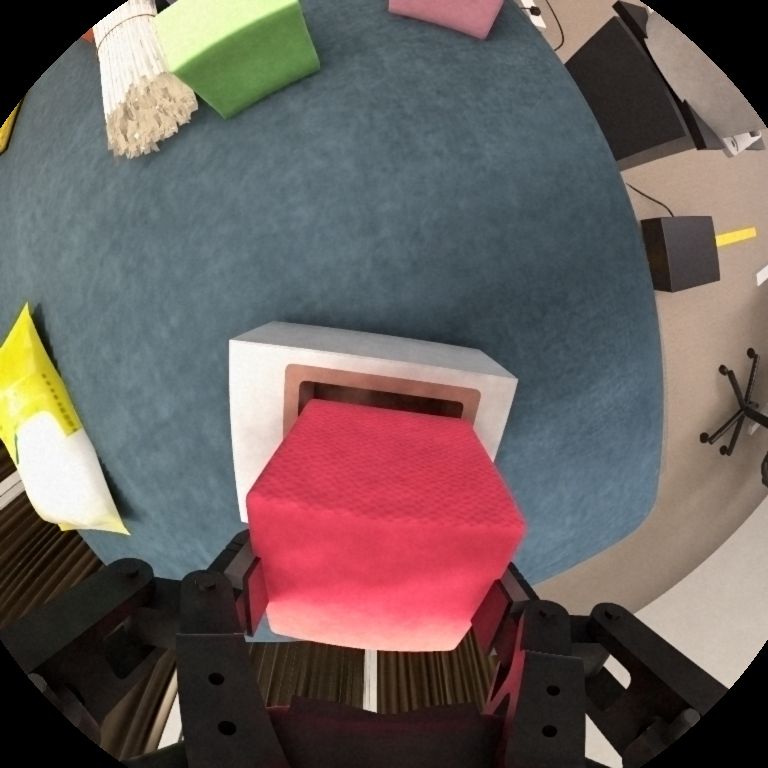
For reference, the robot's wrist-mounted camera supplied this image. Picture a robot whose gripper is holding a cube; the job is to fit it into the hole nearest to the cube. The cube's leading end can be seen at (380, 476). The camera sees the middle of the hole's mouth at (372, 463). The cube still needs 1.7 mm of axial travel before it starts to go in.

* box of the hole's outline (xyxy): [295, 379, 465, 525]
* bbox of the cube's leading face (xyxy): [305, 396, 470, 535]
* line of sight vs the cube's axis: 34°
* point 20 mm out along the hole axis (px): (371, 489)
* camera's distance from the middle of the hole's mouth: 14.8 cm
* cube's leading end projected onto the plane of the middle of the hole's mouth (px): (380, 474)

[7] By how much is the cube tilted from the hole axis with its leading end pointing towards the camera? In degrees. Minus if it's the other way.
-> -1

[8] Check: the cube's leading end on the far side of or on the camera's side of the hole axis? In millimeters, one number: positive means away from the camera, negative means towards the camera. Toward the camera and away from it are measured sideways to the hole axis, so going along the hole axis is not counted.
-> 6

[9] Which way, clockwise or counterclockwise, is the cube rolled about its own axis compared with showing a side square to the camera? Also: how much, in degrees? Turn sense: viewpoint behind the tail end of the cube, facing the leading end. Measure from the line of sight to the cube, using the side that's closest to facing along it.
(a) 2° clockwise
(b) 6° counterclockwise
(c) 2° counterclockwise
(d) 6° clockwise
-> d
